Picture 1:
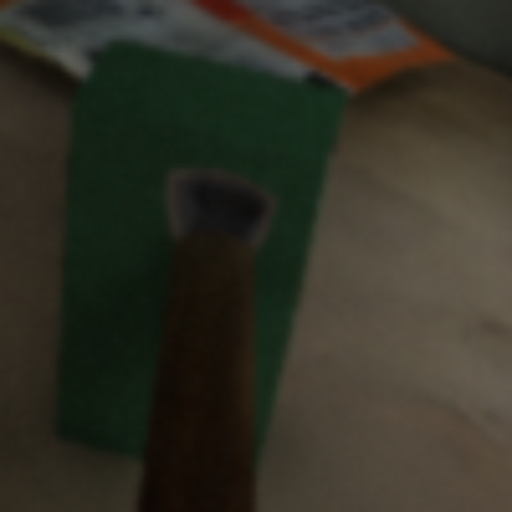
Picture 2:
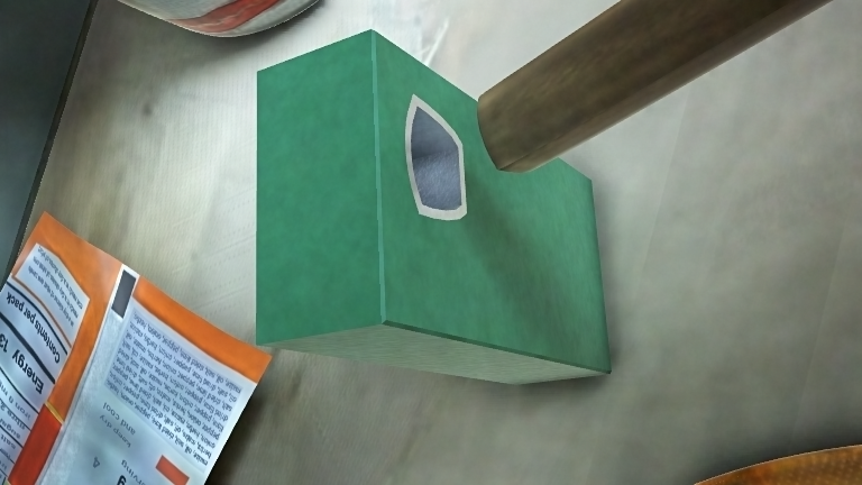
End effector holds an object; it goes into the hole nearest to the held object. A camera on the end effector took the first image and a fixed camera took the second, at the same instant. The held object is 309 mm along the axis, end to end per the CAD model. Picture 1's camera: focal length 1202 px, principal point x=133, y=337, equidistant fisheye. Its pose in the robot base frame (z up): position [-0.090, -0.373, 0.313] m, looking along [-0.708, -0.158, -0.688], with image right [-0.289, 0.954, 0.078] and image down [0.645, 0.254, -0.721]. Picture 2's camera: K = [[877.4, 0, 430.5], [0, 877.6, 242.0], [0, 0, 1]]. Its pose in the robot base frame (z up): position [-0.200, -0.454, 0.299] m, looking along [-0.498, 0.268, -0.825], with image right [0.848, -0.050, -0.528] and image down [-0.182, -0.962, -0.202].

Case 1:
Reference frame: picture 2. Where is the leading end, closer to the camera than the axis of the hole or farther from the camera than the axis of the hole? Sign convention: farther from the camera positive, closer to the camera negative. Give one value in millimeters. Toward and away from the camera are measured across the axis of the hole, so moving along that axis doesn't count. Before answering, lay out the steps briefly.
Picture 2: leading end at x=501, y=140, hole at x=436, y=163
Picture 1: leading end at x=212, y=261, hole at x=218, y=213
Let g be the gap along the axis, d the offset away from picture 2's camera, and s the offset downward in picture 2
s ≈ -1.0 mm
In picture 2 it looks 11.8 mm out along the axis: 0.88 g + 0.47 d = 11.8
In picture 1 it looks 2.4 mm across the axis (right is positive): 0.57 d - 0.82 s = 2.4
Solving: g = 11.9 mm, d = 2.8 mm
=> 2.8

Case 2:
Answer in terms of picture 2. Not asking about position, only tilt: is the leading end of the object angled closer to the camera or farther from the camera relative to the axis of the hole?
Farther
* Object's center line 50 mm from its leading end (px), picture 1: x=199, y=419
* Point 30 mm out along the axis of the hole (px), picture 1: x=177, y=310
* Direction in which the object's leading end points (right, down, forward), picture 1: [0.09, -0.53, 0.84]
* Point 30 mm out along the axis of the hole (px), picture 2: x=597, y=120
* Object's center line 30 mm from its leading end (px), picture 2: x=651, y=50
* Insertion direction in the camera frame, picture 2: [-0.85, 0.18, 0.50]
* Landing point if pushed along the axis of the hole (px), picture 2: x=442, y=156
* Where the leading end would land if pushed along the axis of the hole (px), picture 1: x=227, y=224

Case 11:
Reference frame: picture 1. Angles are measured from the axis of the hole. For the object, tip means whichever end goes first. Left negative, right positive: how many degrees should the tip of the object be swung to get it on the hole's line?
8°

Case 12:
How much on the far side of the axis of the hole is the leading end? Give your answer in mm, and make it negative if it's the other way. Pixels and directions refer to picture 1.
1.8

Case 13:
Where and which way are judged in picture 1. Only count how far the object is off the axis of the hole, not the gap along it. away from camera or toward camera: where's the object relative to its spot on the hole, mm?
away from camera, 1.8 mm
